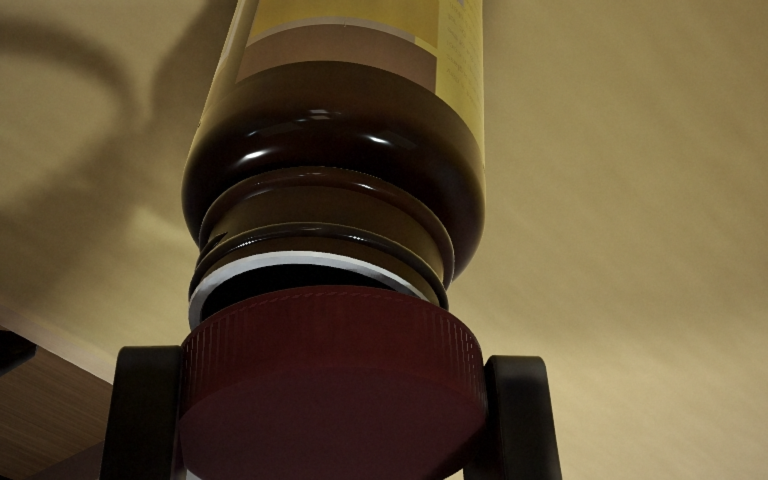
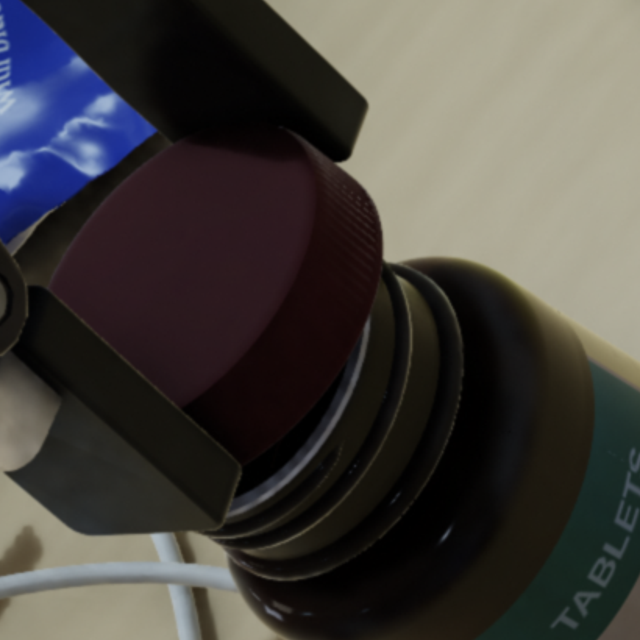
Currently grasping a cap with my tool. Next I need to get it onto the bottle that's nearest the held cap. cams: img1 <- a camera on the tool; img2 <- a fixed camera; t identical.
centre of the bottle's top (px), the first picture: (315, 337)
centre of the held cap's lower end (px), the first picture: (330, 372)
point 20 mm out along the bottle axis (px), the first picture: (295, 473)
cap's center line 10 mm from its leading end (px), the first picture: (331, 441)
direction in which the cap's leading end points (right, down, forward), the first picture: [-0.06, -0.78, 0.62]
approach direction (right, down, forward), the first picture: [0.07, -0.75, 0.65]
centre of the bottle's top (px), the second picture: (246, 369)
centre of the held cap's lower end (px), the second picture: (234, 328)
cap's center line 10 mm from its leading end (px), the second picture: (174, 279)
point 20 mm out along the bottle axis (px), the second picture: (116, 292)
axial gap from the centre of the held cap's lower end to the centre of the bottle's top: 4.3 mm
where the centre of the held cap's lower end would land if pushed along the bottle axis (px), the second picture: (262, 345)
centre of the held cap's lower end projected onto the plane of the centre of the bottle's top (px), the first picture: (333, 346)
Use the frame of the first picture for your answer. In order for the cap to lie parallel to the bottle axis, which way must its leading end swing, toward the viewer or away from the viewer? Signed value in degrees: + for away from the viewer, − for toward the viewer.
1
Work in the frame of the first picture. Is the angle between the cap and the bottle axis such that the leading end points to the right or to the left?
left
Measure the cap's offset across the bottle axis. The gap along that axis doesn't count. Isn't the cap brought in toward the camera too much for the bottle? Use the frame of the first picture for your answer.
No
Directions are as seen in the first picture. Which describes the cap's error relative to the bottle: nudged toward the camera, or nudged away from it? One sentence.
It's nudged away from the camera.
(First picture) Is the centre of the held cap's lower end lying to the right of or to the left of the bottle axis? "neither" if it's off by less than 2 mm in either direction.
right
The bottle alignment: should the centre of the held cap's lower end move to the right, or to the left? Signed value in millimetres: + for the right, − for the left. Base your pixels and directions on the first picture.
-2.7
